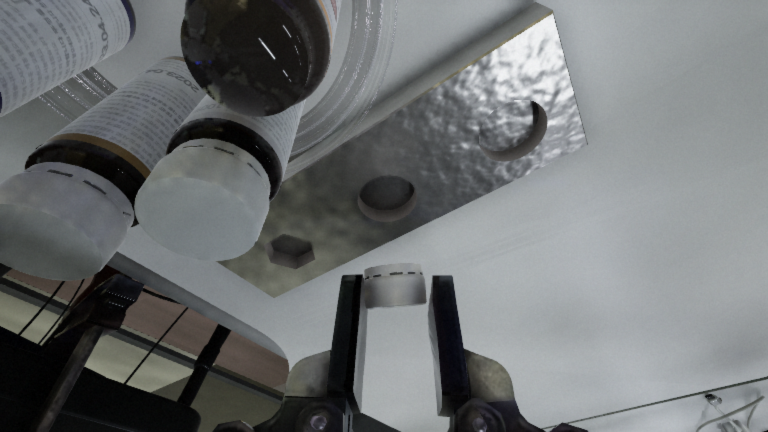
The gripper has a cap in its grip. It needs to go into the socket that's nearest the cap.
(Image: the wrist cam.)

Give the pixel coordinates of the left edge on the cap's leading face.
[363, 270]
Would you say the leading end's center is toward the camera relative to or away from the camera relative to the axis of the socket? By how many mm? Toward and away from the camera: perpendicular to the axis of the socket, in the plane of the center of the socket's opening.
Away, 2 mm
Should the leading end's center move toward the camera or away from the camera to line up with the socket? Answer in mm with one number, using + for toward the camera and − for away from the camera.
+2
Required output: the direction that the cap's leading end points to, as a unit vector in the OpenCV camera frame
[-0.09, -0.95, 0.29]
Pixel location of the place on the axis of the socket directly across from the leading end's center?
[394, 263]
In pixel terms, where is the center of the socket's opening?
[387, 200]
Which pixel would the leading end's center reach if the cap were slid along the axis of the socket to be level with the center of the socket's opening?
[386, 204]
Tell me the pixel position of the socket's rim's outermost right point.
[417, 197]
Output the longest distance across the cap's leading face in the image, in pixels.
58 px
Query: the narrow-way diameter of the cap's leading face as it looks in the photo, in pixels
8 px
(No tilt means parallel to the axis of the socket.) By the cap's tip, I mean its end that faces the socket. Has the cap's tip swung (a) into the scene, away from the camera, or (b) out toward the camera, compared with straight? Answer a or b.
b
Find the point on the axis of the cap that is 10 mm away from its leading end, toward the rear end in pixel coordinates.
[395, 296]
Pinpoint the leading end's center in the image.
[392, 267]
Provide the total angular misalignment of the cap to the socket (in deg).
32°
